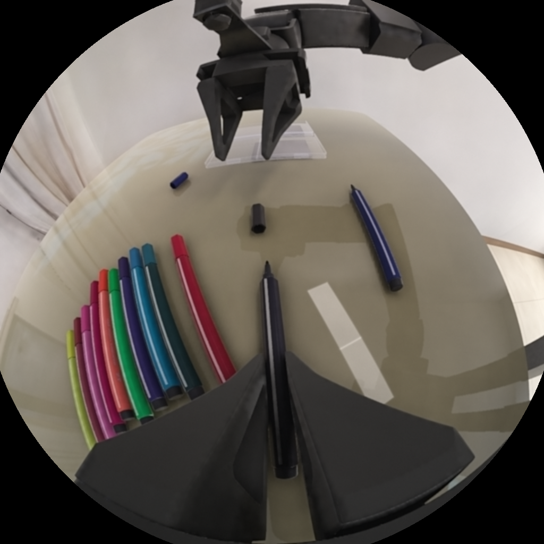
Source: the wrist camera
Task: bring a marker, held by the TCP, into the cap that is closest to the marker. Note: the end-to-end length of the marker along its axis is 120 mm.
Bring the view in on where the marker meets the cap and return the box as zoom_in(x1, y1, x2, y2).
zoom_in(200, 200, 330, 330)
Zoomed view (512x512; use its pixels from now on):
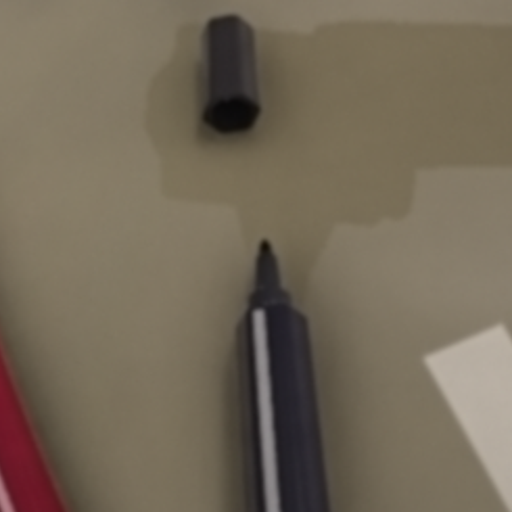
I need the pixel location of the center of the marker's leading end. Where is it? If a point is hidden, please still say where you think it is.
(264, 238)
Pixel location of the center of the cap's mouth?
(231, 114)
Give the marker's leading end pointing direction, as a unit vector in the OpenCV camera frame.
[-0.08, -0.75, 0.66]
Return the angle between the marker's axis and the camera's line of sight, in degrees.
46°
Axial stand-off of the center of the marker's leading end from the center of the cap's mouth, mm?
31.0 mm
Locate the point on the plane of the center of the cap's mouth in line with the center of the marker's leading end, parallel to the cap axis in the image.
(253, 111)
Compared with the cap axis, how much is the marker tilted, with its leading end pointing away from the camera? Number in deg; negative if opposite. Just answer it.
6
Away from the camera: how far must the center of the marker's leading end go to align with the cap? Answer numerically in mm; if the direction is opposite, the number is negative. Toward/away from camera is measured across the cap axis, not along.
0.5
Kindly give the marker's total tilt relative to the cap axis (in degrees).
6°
